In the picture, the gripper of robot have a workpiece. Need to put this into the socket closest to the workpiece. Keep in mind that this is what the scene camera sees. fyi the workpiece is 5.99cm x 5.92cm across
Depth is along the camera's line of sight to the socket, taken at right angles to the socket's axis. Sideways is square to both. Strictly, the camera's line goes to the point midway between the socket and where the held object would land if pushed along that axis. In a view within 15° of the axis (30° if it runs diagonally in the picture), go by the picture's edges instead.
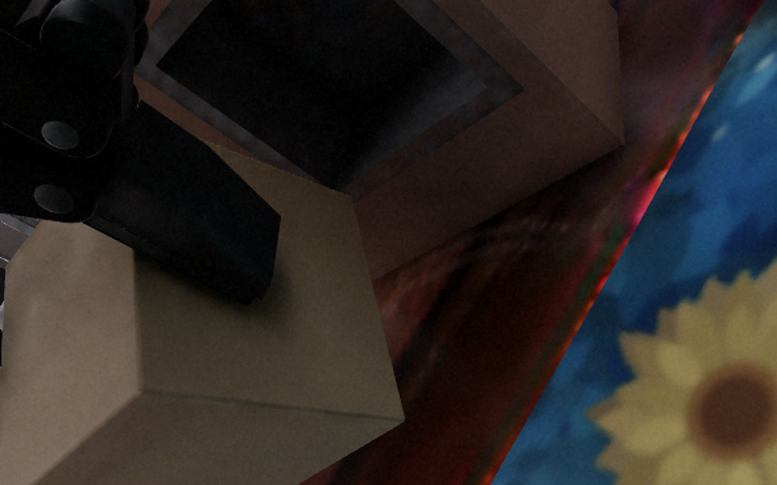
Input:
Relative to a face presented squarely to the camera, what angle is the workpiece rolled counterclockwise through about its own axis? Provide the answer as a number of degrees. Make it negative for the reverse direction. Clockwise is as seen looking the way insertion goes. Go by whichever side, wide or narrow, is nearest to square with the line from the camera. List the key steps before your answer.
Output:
Across its leading end, its midline runs from [59, 194] to [282, 257]
Square to the camera, that would run from [50, 238] to [304, 220]
So it's rolled about 33° clockwise
Answer: -33

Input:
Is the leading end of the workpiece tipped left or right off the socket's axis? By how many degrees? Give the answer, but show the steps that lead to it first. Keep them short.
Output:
Leading end at [184, 229]
50 mm back along its center line: [202, 420]
If it were straight, that would be at [104, 415]
The difference has a component of 92.8 px right
At about 5.02 px/mm, that's 92.8 / 5.02 = 18.5 mm
Its back end leans asin(18.5 / 50) = 22° that way, so its leading end points left
Answer: Left, 22°

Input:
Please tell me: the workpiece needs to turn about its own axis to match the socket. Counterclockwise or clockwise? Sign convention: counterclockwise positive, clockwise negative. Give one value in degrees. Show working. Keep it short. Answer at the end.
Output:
Across its leading end, its midline runs from [59, 194] to [282, 257]
Matched to the socket, that would run from [58, 195] to [283, 256]
So it's rolled about 1° clockwise
Answer: 1

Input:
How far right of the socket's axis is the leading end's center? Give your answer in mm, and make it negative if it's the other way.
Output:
-16.8

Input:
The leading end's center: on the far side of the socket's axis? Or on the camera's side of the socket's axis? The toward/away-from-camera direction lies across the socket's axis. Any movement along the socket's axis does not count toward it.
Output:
Far side

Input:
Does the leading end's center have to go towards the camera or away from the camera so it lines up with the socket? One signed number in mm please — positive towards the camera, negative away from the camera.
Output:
28.9

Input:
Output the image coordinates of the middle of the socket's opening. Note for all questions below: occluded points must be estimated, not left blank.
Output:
[317, 76]

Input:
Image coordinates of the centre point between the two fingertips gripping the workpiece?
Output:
[198, 357]

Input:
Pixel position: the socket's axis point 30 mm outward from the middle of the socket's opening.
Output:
[289, 159]

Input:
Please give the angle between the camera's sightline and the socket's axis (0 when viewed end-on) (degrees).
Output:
41°

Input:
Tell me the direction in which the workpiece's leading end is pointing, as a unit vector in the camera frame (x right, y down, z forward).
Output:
[-0.24, -0.83, 0.51]

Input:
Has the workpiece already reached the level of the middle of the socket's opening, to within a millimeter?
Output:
No

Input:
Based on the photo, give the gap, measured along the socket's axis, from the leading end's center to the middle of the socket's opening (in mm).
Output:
38.0 mm

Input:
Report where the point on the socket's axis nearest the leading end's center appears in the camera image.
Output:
[281, 185]

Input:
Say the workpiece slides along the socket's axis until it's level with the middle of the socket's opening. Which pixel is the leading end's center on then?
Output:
[228, 124]
